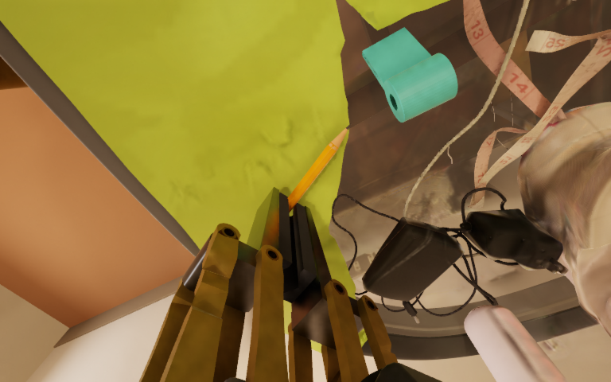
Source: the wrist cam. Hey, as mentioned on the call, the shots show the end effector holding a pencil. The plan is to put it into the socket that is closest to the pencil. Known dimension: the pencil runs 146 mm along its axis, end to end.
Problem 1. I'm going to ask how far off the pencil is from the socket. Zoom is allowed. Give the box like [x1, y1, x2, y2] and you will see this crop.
[300, 40, 430, 170]
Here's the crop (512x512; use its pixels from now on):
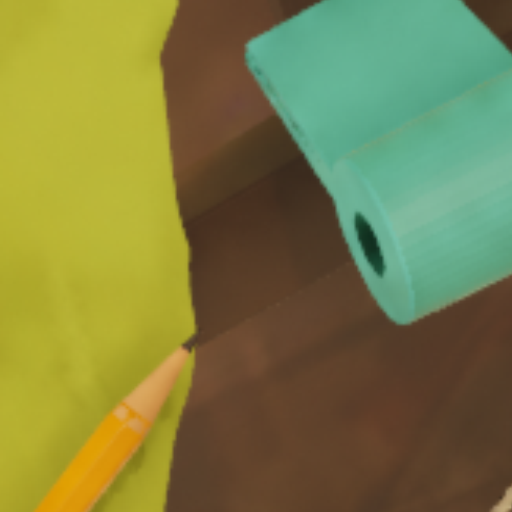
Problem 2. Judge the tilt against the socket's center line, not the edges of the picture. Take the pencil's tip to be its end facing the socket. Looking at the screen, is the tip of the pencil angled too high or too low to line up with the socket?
Too high
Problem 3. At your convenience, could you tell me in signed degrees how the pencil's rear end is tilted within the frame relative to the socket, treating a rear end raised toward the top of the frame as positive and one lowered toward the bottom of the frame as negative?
-27°
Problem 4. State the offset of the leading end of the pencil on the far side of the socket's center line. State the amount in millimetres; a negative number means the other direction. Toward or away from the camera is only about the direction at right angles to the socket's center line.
-0.4
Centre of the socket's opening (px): (369, 244)
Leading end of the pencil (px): (201, 329)
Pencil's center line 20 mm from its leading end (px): (121, 433)
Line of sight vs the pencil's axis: 88 degrees
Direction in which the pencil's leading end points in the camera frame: [0.59, -0.76, -0.28]
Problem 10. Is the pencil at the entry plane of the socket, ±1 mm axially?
No
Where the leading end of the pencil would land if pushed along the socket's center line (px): (370, 244)
